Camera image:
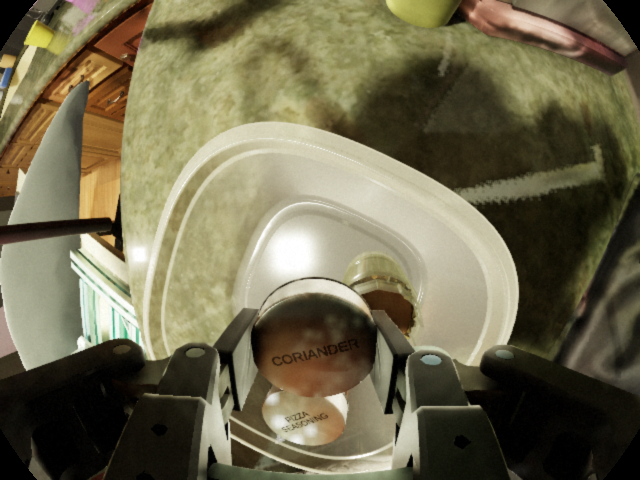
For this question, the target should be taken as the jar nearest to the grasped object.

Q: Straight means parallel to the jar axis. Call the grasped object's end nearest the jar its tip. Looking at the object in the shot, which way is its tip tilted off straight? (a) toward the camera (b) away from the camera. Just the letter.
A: a
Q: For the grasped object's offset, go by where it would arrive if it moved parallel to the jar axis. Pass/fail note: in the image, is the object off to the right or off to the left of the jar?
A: Off to the left
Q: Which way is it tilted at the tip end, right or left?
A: left
